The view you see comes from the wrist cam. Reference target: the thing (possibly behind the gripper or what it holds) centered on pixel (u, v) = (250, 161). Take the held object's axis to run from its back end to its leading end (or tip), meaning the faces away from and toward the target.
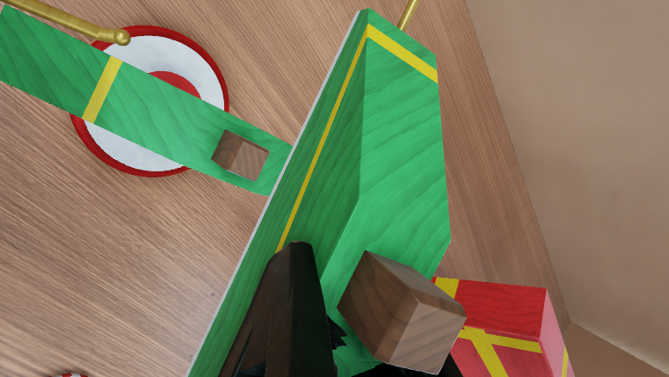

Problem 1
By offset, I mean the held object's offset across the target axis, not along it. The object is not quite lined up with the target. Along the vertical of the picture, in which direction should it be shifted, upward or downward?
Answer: Upward
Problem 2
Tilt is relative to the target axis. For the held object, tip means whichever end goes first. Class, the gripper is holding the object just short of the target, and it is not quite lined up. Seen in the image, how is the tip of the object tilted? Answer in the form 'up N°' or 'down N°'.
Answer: down 3.5°
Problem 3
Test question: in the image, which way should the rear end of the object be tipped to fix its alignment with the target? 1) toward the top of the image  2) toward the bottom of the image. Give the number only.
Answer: 2
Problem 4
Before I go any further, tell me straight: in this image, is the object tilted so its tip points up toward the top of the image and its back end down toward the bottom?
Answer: No
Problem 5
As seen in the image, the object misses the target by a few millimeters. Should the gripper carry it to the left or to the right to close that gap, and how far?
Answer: To the left, 2 mm
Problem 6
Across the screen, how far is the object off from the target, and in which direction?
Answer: 2 mm to the right
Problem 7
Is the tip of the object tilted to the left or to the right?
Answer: The tip is tilted to the right.
